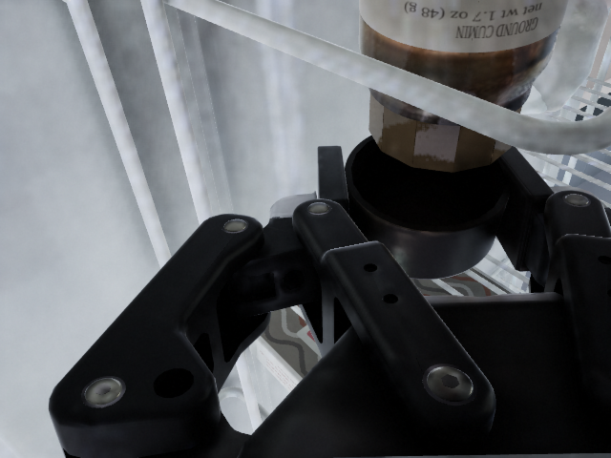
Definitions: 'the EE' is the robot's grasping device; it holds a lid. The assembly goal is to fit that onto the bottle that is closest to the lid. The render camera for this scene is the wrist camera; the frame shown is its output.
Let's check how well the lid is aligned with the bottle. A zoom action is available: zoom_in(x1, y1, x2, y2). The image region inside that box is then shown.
zoom_in(220, 60, 530, 370)
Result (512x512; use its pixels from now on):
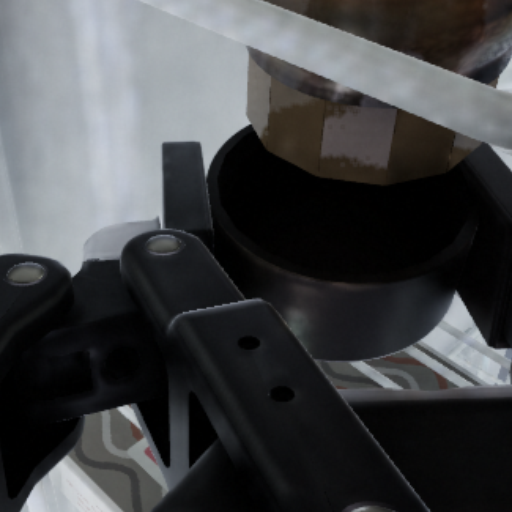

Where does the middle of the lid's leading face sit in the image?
[341, 186]

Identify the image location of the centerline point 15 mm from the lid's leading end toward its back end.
[329, 252]

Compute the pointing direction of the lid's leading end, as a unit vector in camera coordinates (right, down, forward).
[-0.02, -0.69, -0.72]

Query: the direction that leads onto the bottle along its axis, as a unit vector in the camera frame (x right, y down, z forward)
[-0.05, -0.72, -0.69]

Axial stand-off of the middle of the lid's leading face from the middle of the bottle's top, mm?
6.5 mm

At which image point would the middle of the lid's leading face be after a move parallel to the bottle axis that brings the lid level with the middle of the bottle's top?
[345, 153]

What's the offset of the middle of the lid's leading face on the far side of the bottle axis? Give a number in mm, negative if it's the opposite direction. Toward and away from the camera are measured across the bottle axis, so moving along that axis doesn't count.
-11.8

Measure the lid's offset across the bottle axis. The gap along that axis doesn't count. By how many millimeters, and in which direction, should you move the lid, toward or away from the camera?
11.8 mm away from the camera

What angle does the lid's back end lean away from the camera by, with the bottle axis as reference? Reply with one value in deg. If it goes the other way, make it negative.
2

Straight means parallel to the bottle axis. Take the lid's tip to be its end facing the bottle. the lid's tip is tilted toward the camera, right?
yes

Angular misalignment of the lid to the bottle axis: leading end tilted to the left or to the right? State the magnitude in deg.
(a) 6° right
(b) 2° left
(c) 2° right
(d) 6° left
c

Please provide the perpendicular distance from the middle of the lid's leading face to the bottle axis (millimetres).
12.0 mm
